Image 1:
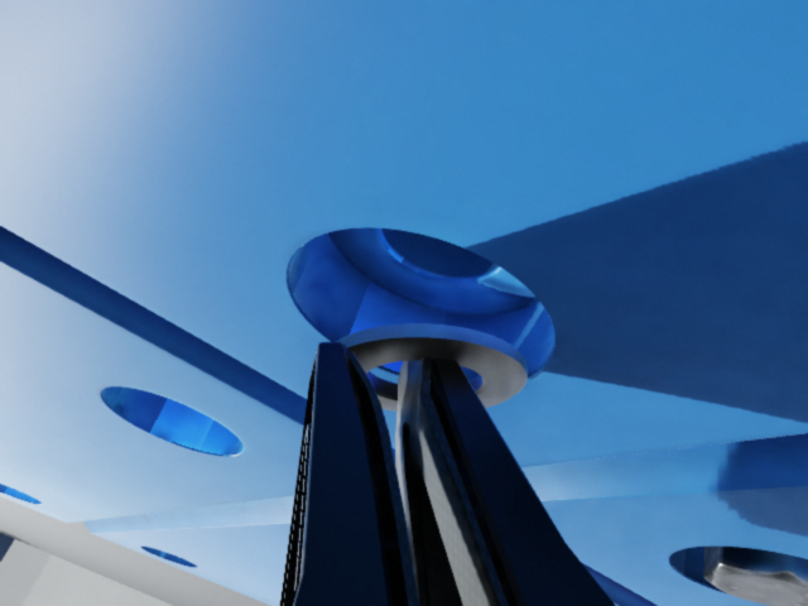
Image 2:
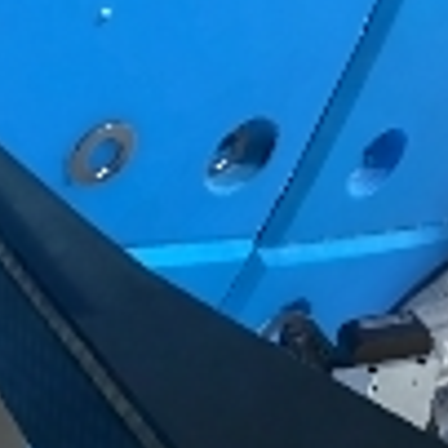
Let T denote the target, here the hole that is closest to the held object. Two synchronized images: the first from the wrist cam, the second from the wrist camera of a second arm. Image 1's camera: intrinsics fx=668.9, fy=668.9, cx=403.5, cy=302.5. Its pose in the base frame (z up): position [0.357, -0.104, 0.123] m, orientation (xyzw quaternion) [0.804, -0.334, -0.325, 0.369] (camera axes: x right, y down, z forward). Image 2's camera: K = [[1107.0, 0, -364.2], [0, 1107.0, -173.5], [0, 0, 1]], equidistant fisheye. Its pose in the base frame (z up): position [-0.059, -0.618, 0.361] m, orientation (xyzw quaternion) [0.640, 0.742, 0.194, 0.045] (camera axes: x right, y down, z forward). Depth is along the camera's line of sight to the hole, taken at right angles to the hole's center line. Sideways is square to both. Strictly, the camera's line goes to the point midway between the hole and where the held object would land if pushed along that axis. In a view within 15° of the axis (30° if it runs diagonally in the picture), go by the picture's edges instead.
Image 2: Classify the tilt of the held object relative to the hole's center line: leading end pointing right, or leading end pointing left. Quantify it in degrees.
11° right
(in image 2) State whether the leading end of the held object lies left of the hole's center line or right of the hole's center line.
Left
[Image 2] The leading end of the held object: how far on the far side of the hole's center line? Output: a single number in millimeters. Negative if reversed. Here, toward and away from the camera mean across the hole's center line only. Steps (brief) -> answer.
Image 2: leading end at (283, 331), hole at (283, 327)
Image 1: leading end at (424, 366), hole at (415, 319)
Let g be the gap along the axis, d the offset away from image 2's camera, and s the offset to the right in image 2
s ≈ -1.2 mm
In image 2 it looks 1.9 mm out along the axis: 0.9 g + 0.44 d = 1.9
In image 1 it looks 6.1 mm out along the axis: 0.87 g - 0.45 d + 0.22 s = 6.1
Solving: g = 4.6 mm, d = -5.2 mm
So: -5.2
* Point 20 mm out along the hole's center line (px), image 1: (374, 444)
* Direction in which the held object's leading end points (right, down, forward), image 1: [0.04, -0.89, 0.46]
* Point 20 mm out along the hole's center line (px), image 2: (303, 350)
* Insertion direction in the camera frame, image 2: [-0.18, -0.35, 0.92]
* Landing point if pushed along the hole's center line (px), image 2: (278, 325)
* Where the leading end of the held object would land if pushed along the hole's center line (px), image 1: (432, 339)
